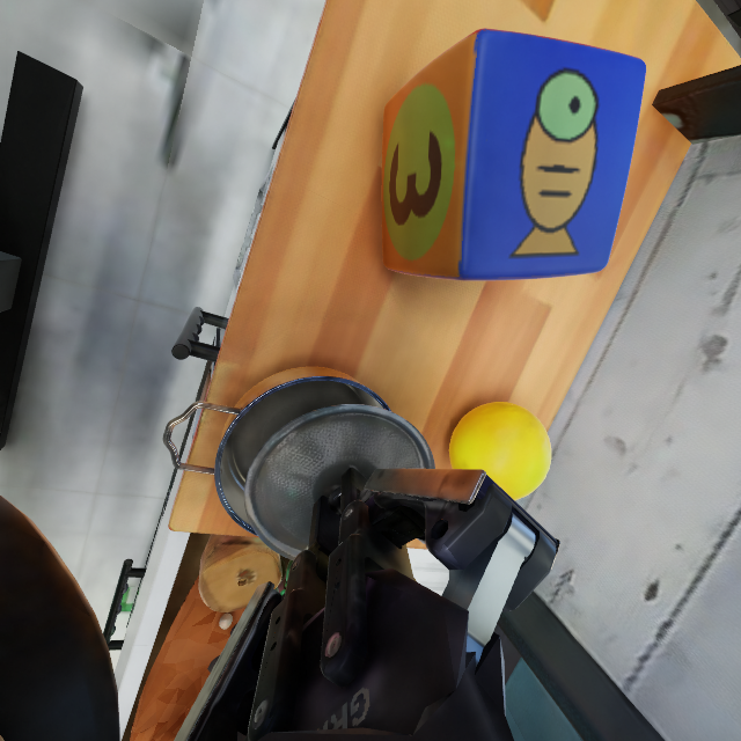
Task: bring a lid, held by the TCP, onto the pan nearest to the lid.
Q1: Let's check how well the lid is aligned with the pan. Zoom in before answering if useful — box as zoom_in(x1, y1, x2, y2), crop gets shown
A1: zoom_in(120, 310, 510, 700)
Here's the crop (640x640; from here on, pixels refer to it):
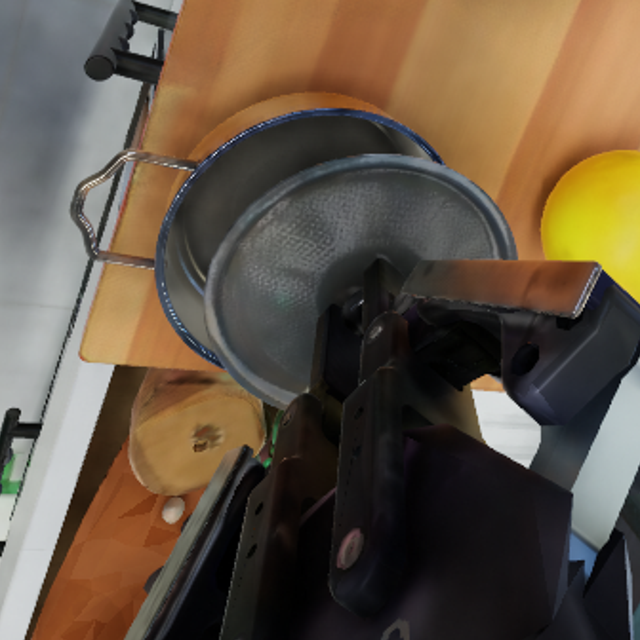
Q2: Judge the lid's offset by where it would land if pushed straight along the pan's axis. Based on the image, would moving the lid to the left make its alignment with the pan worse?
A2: No
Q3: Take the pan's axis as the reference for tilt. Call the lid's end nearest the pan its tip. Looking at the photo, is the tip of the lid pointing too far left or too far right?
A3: It's pointing too far right.
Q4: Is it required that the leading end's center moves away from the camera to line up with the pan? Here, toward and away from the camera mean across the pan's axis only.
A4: No
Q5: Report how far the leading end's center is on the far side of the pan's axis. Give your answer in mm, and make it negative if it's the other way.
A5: 13.1
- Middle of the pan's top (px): (321, 254)
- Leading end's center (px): (368, 293)
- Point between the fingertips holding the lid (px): (369, 303)
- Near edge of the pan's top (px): (261, 122)
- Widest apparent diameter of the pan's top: 319 px
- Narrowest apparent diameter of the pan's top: 260 px
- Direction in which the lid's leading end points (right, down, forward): [-0.21, -0.34, 0.92]
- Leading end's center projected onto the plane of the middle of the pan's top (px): (358, 273)
